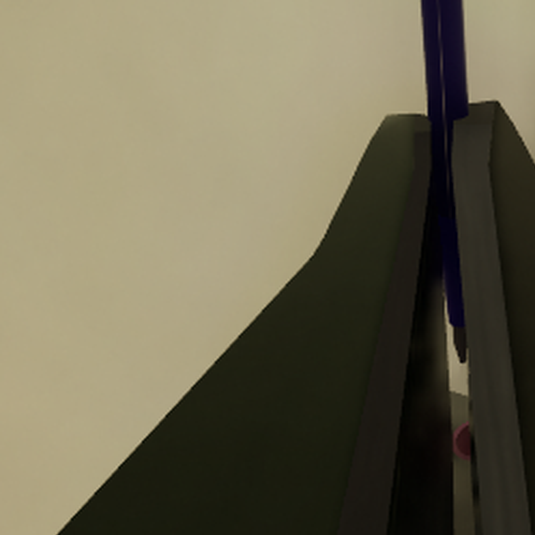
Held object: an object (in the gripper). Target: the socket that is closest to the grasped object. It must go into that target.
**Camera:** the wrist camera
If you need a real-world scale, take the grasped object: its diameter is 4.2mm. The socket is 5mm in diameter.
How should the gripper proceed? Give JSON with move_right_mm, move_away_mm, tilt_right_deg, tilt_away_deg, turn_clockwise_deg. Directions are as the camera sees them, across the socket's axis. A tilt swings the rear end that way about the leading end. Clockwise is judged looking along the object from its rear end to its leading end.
{"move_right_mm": -0.3, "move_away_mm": -2.8, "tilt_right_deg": -8, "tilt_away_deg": -1, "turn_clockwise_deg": 0}

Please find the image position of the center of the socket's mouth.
(478, 438)

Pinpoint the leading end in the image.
(462, 361)

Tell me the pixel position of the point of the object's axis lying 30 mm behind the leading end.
(448, 116)

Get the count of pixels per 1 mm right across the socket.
9.2

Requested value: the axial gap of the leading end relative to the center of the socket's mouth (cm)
0.84 cm

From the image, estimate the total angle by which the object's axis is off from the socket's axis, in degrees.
9 degrees
